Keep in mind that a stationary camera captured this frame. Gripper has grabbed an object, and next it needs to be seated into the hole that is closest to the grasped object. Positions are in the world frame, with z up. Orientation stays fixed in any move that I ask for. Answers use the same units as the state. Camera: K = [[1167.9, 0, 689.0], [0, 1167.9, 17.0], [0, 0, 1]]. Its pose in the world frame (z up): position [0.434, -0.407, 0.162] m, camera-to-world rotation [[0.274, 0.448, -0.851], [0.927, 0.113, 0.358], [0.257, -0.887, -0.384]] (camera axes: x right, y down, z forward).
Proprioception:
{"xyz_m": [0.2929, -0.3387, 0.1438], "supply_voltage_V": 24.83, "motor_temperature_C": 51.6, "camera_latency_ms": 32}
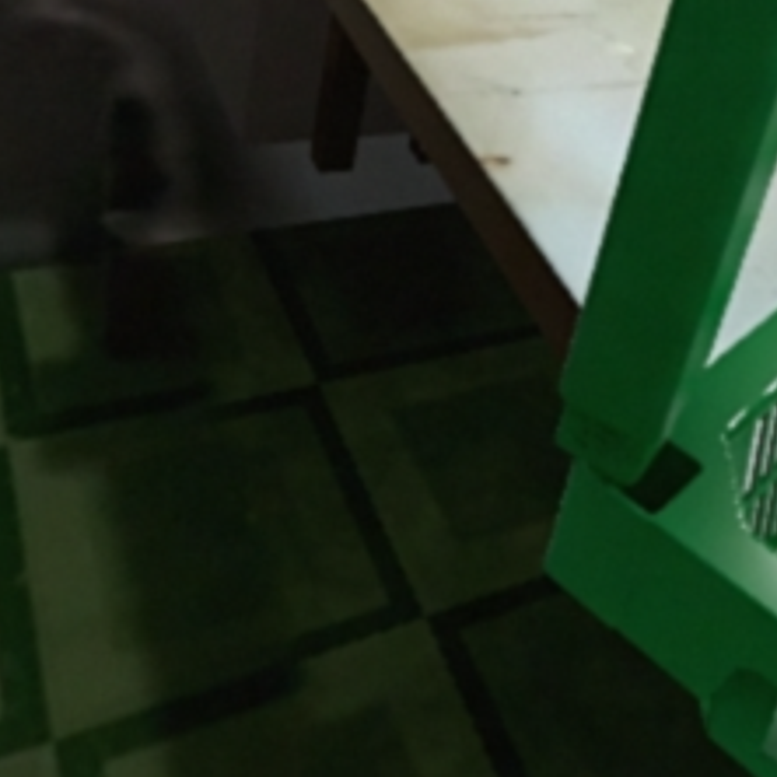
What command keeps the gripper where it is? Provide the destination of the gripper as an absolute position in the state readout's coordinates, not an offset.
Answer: [0.2929, -0.3387, 0.1438]
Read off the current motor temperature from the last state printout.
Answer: 51.6 C
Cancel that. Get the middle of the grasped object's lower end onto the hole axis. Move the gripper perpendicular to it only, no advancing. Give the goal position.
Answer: [0.2943, -0.3321, 0.1438]
